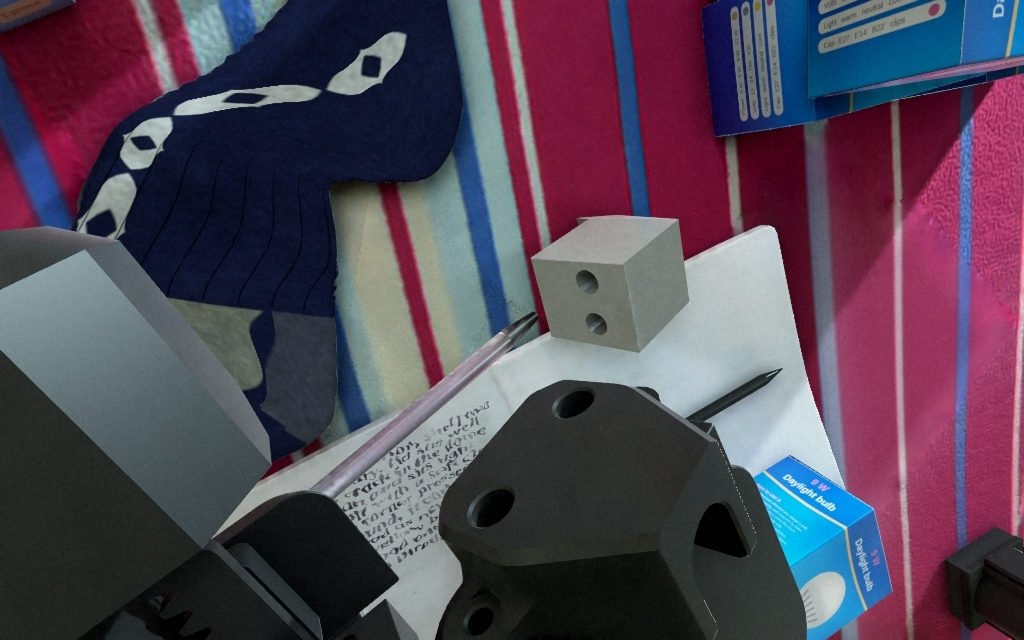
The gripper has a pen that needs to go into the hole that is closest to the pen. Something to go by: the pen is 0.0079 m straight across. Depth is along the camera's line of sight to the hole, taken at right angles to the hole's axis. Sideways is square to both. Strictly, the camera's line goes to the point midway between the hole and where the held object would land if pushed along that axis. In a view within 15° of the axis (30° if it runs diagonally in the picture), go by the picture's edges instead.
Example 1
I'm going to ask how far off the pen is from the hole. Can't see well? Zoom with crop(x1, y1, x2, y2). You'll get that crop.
crop(480, 200, 690, 410)
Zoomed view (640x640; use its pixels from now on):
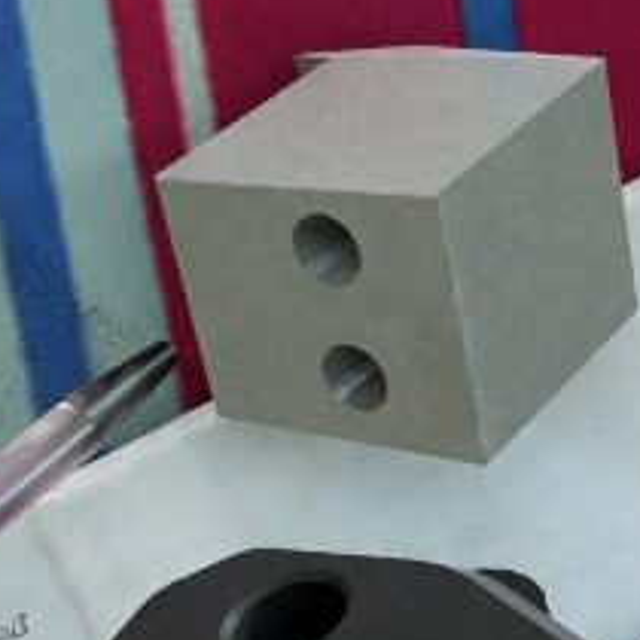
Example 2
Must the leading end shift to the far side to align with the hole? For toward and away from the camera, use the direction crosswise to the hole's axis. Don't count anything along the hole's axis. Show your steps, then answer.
Leading end at [173, 347], hole at [326, 250]
Gap along the axis ≈ 36.7 mm
Pushed straight in, it lands at [335, 221]
Its miss has a component of 25.0 px to the near side
Scale that way ≈ 5.12 px/mm
Offset = 25.0 / 5.12 = 4.9 mm
=> Yes
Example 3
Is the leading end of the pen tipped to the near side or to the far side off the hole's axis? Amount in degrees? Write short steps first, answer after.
If it were straight, the pen would be seen about 51° from end-on
It's seen about 62° from end-on
Its tail end leans 62 - 51 = 11° to the far side, so its leading end points to the near side
=> Near side, 11 degrees
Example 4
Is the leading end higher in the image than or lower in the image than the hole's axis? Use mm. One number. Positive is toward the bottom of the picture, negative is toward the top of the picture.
-2.4
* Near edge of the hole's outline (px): [350, 232]
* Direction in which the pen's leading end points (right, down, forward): [0.70, -0.57, 0.42]
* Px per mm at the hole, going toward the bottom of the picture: 7.1
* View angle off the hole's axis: 45 degrees
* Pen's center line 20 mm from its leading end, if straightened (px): [70, 427]
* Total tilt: 11 degrees
